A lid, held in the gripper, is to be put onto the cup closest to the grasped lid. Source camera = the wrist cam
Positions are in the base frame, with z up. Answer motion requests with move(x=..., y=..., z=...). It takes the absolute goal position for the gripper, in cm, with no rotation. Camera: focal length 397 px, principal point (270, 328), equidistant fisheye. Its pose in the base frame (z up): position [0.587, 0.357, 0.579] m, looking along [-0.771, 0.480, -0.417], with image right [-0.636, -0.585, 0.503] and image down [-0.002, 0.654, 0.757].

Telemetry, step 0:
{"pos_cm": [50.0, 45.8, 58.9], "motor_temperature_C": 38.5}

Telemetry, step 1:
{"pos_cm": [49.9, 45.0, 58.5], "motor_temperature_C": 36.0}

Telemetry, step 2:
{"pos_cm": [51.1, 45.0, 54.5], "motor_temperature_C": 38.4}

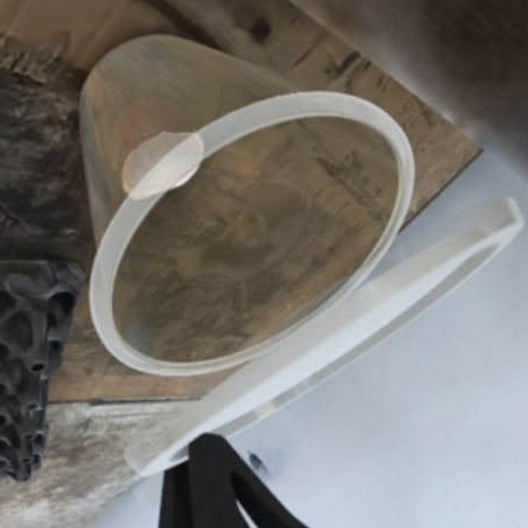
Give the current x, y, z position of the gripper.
[51.1, 45.0, 54.5]

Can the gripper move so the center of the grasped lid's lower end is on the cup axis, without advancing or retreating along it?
move(x=50.7, y=45.1, z=54.5)

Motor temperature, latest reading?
38.4 C
